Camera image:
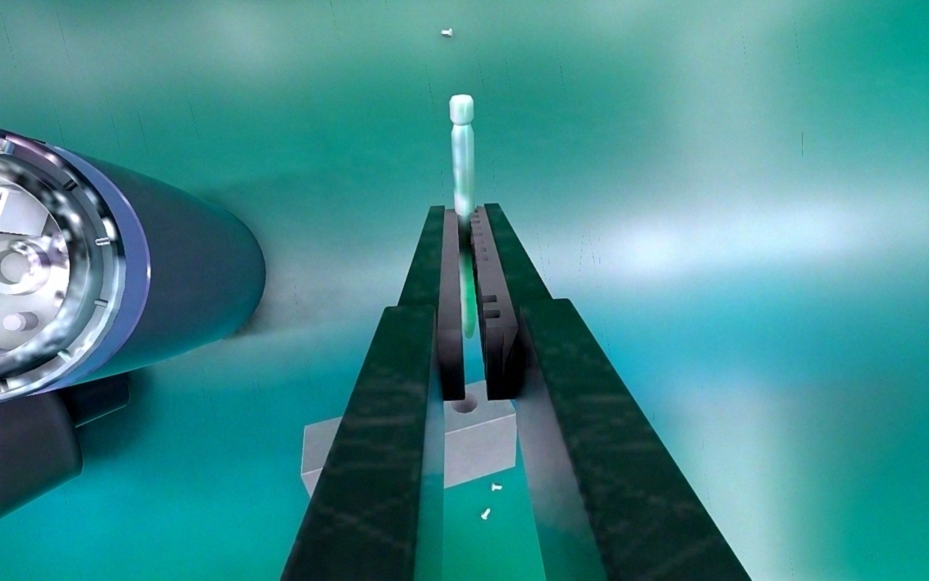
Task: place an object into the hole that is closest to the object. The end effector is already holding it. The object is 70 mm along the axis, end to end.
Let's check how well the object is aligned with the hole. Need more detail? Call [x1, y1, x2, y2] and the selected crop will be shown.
[340, 240, 560, 460]
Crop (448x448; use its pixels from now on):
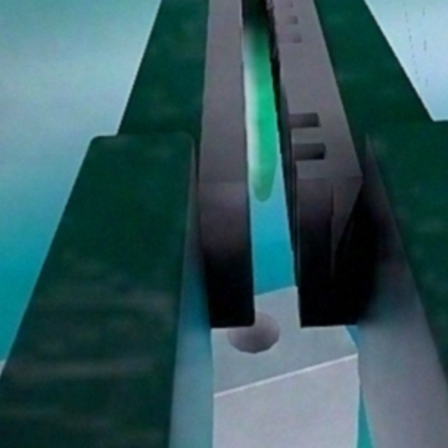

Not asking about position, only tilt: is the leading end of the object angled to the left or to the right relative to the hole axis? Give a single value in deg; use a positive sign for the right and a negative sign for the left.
0

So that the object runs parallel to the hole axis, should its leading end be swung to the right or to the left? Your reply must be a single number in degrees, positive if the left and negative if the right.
0

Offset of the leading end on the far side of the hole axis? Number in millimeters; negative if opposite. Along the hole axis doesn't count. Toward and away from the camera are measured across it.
-0.7

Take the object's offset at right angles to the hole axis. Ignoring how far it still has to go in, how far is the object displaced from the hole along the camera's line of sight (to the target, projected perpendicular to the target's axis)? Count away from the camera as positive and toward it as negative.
-0.7 mm

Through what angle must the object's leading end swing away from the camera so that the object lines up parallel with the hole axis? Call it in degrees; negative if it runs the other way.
-8

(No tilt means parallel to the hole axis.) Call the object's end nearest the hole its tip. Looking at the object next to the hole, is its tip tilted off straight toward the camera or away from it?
Its tip is tilted off away from the camera.

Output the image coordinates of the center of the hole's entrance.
[253, 331]

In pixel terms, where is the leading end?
[263, 206]

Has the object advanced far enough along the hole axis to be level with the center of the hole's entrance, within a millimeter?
no

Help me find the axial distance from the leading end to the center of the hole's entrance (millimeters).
28.2

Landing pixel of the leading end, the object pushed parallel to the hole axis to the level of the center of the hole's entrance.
[268, 333]

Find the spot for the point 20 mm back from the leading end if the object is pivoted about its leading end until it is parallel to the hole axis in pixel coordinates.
[257, 95]
